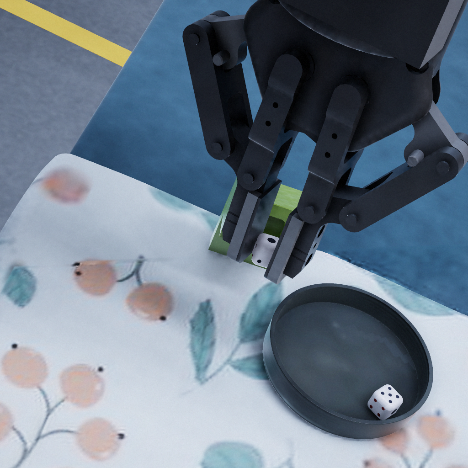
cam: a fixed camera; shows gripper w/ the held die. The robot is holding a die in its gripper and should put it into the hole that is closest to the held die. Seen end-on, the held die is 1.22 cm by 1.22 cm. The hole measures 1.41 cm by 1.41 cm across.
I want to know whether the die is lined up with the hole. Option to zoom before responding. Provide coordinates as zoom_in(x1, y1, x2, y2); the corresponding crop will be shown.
zoom_in(220, 170, 320, 270)
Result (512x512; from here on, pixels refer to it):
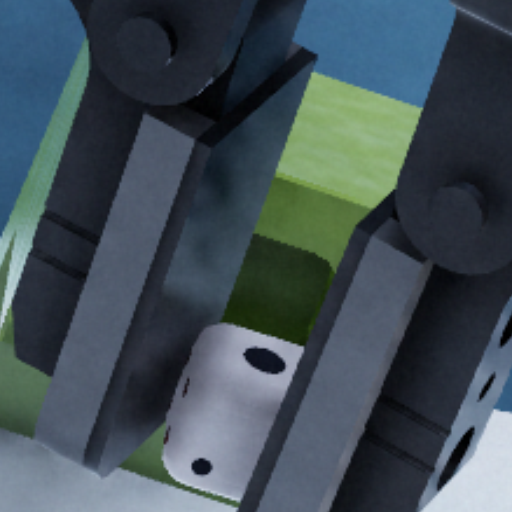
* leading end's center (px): [245, 378]
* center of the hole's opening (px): [248, 303]
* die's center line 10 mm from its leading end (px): [241, 438]
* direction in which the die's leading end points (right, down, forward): [0.06, -0.52, 0.85]
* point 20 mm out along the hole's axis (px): [239, 398]
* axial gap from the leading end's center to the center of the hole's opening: 20.8 mm
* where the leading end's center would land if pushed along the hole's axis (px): [254, 280]
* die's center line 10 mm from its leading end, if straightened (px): [240, 428]
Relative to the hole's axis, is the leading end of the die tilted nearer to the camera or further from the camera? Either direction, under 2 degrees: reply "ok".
nearer
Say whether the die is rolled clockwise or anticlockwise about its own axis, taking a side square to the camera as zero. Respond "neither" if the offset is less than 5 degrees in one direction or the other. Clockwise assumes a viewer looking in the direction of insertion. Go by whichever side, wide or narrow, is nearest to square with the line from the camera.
clockwise
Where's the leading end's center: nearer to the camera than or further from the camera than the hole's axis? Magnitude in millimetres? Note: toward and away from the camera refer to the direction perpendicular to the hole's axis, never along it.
nearer, 2.5 mm
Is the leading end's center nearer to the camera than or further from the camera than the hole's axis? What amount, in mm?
nearer, 2.5 mm
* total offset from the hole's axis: 2.5 mm
